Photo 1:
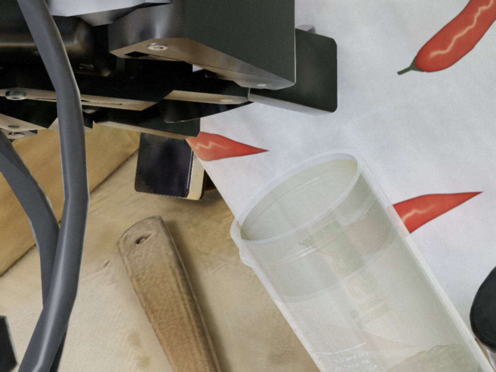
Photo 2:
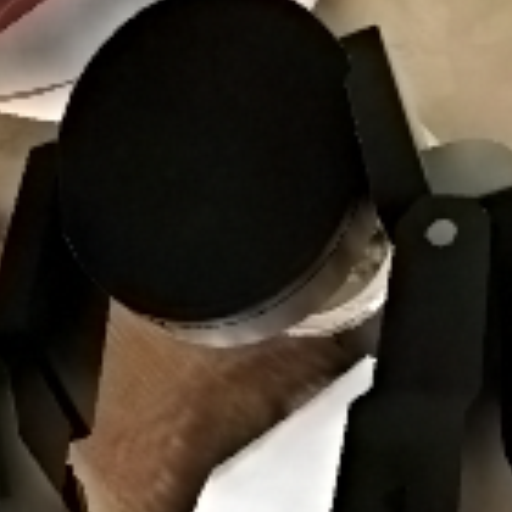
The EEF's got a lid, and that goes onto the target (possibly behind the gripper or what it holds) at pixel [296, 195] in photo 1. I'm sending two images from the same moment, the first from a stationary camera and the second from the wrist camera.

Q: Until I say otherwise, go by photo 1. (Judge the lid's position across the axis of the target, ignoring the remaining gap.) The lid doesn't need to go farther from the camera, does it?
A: No, it doesn't.

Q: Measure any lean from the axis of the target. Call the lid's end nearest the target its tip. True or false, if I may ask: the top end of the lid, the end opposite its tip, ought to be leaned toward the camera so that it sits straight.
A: True

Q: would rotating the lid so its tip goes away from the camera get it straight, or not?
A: yes

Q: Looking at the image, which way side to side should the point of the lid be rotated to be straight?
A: Right

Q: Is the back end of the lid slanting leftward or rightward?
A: It slants rightward.

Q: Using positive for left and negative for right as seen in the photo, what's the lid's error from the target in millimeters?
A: -3.7 mm

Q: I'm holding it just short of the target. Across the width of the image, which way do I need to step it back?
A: To the left.

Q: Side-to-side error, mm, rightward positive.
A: 3.7 mm
